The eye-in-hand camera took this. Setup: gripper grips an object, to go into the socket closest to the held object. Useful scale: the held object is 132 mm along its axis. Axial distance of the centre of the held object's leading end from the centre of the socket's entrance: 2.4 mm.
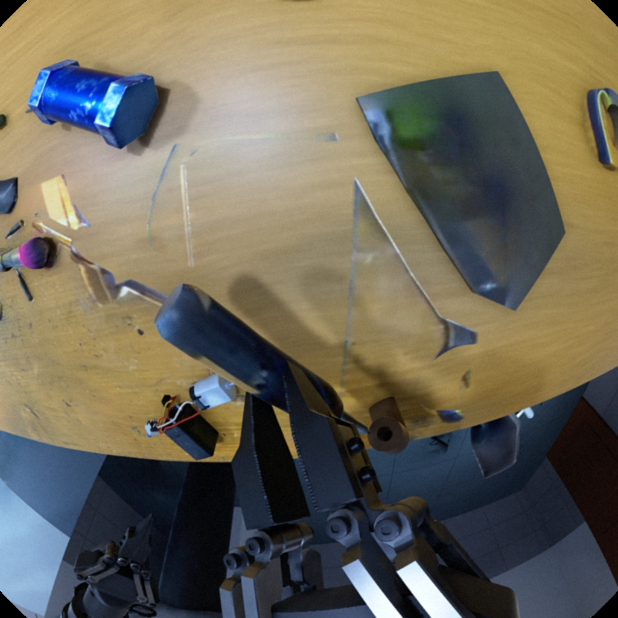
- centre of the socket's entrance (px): (384, 433)
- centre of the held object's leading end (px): (369, 433)
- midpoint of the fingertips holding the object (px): (269, 365)
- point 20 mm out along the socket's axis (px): (374, 427)
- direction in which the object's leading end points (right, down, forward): [0.62, 0.57, 0.54]
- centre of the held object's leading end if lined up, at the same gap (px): (383, 433)
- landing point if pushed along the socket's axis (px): (371, 433)
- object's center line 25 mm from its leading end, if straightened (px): (354, 425)
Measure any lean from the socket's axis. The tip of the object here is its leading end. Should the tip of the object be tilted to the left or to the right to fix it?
The tip should be tilted to the left.
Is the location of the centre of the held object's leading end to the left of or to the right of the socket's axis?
left
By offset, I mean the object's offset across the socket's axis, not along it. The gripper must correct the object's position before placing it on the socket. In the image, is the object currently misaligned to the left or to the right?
To the left
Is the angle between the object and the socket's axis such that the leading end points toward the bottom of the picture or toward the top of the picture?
down
